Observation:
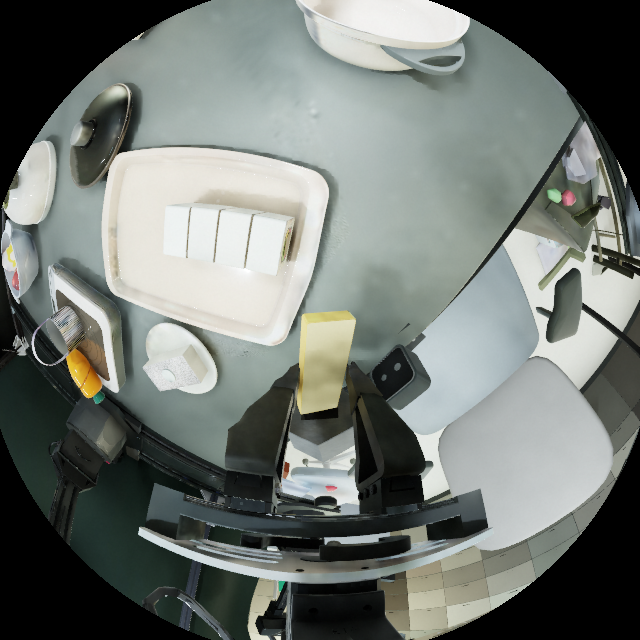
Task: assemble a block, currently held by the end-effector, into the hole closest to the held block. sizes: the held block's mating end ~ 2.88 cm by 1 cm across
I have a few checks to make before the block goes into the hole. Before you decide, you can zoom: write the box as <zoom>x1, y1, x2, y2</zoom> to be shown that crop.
<zoom>200, 320, 350, 470</zoom>
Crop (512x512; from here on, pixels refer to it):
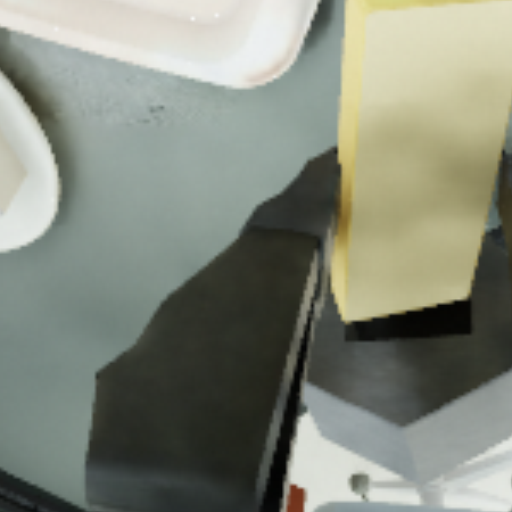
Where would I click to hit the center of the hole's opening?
[408, 320]
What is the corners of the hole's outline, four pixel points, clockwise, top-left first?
[348, 307], [471, 298], [472, 334], [344, 342]
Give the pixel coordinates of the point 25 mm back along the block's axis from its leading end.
[411, 217]
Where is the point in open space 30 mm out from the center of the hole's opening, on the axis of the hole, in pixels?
[385, 232]
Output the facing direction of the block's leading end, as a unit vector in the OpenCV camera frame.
[-0.09, 0.86, 0.50]
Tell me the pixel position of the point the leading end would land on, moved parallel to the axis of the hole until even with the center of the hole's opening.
[409, 329]
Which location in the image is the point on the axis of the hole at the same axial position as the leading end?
[399, 285]
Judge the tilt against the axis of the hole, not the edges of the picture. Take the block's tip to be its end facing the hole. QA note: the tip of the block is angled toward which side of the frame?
Left
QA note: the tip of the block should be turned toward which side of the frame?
Right
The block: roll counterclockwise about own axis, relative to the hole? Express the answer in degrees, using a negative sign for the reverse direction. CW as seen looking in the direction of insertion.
20.4
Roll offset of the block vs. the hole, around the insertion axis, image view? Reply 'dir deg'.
ccw 20.4
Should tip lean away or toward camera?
toward
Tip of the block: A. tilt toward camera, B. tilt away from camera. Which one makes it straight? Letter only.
A
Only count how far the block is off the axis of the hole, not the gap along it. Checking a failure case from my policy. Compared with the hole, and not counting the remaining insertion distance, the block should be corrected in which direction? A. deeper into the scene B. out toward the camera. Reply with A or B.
A
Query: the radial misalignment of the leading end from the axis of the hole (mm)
3
